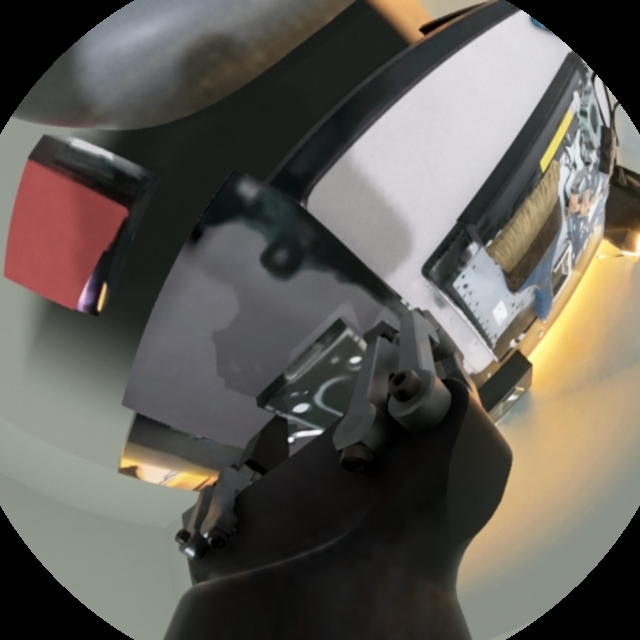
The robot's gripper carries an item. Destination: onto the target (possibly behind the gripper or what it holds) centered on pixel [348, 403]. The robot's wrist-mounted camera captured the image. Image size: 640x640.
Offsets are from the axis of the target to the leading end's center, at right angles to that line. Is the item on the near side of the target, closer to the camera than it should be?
Yes
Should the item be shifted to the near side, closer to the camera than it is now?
No
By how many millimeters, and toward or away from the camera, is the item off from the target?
31.5 mm toward the camera.
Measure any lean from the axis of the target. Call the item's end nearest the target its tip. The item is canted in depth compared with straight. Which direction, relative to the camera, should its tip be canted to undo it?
Toward the camera
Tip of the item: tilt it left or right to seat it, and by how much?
Right by 2°
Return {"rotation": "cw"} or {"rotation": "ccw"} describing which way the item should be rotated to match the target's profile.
{"rotation": "ccw"}
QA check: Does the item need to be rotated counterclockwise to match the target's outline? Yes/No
Yes
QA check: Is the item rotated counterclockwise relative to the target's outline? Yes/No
No
